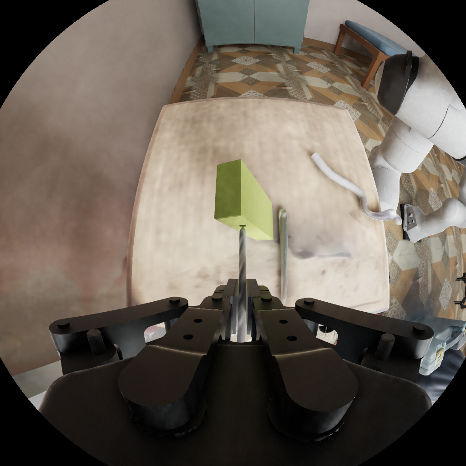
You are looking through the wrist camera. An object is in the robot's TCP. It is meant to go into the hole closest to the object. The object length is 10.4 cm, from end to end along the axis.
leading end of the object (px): [242, 227]
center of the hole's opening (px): [242, 225]
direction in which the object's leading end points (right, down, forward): [0.03, -0.90, 0.44]
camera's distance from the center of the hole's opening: 14.3 cm
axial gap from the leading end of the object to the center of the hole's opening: 1.3 mm
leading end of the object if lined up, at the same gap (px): [242, 227]

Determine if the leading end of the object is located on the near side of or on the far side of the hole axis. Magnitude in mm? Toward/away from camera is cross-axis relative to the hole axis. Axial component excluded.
Can't tell exactly from this view: probably between 8.0 mm to the near side and 5.0 mm to the far side. I'd look again from closer, or from another side.

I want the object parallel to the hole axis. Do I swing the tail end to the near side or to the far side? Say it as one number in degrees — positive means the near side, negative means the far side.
-15

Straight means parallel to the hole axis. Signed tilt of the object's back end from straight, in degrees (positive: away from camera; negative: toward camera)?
-15°
